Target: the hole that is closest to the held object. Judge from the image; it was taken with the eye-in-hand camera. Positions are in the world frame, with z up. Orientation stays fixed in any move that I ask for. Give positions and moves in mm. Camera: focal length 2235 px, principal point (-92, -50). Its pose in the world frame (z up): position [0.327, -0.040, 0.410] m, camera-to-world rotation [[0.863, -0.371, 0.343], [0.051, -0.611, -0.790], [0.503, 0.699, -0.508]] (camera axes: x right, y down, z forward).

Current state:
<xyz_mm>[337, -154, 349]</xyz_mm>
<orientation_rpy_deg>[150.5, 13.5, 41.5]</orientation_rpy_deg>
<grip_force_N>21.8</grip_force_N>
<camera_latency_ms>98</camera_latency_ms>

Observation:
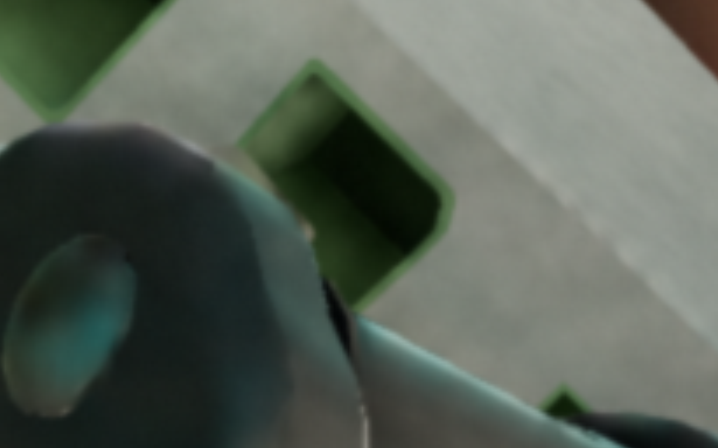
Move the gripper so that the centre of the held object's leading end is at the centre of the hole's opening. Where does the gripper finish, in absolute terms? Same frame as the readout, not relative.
[347, -156, 350]
